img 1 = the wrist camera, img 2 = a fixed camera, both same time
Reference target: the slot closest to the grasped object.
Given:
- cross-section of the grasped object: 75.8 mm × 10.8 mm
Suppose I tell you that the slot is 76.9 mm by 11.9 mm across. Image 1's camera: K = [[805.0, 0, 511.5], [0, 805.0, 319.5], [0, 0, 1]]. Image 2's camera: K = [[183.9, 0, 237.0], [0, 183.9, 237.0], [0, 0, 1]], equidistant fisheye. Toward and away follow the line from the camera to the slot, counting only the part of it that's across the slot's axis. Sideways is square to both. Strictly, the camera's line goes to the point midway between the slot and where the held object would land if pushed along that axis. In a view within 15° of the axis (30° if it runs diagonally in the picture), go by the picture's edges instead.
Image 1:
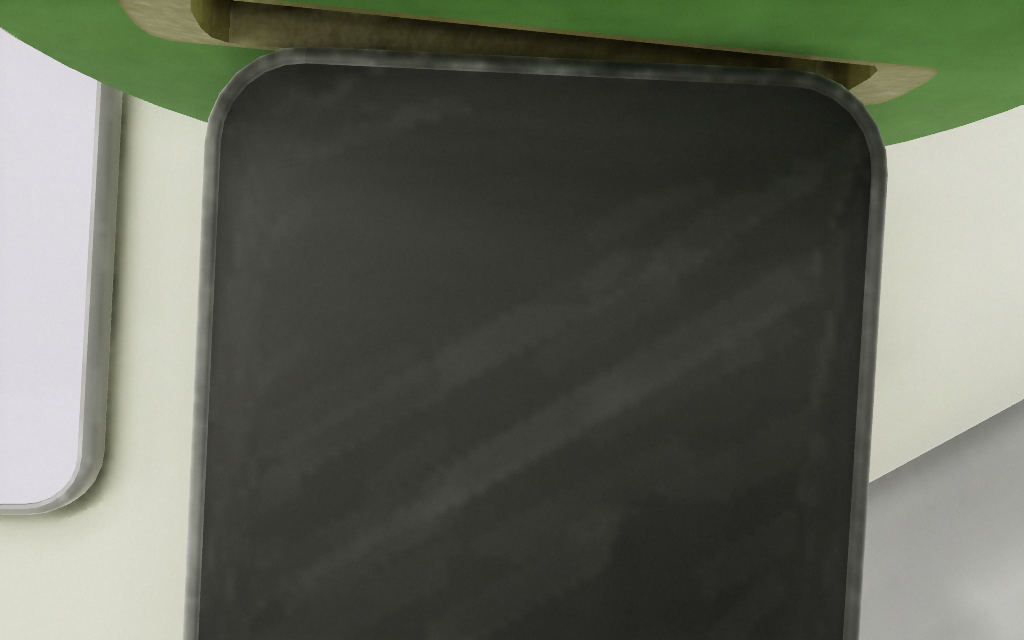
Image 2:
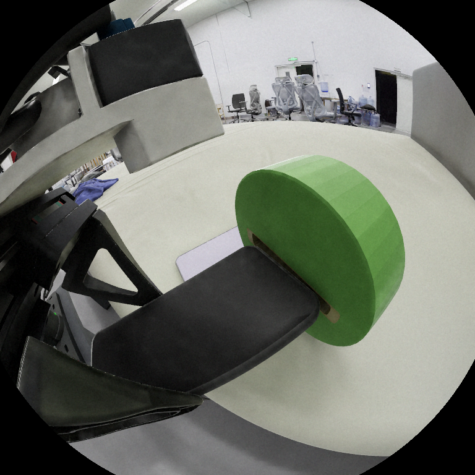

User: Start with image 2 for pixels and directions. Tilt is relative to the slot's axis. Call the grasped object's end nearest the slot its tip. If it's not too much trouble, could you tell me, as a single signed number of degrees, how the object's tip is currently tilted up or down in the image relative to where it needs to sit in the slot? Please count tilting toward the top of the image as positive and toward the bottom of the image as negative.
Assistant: +2°
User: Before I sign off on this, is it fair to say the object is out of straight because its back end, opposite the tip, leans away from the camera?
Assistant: Yes
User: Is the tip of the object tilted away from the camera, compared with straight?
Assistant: No
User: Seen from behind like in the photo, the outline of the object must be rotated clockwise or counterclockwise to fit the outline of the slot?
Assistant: clockwise
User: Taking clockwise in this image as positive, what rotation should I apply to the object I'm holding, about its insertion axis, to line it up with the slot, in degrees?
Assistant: +9°
